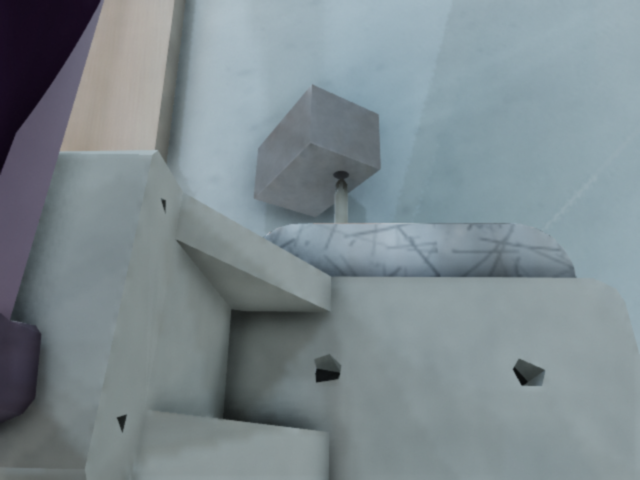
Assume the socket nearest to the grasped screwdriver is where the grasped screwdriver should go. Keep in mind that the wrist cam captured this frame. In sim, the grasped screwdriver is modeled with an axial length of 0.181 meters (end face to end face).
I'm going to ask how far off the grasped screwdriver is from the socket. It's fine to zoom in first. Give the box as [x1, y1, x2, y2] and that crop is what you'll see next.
[290, 120, 390, 220]
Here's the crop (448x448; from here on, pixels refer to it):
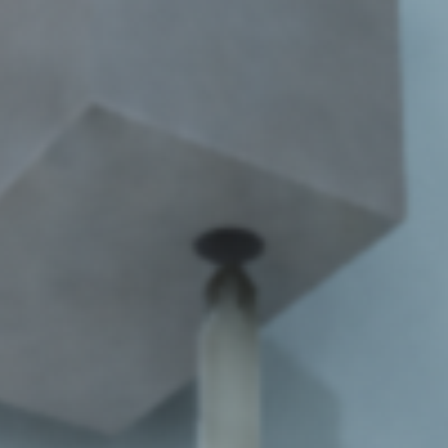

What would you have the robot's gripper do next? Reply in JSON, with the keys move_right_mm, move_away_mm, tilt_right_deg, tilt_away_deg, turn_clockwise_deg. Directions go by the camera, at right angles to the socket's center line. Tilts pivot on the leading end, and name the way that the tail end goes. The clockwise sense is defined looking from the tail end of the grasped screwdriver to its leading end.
{"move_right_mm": -0.1, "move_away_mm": 0.3, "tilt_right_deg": 0, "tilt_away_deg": 1, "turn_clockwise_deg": 0}

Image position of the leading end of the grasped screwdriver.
[230, 265]

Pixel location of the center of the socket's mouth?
[229, 246]

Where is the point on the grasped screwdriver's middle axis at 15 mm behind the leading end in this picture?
[229, 410]

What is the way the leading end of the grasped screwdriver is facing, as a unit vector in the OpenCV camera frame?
[0.03, -0.90, 0.44]

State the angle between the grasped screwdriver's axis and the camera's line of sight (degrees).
56.6°

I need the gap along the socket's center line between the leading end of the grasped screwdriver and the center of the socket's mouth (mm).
2.1 mm

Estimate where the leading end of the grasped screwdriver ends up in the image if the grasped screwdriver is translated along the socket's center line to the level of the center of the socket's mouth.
[230, 244]
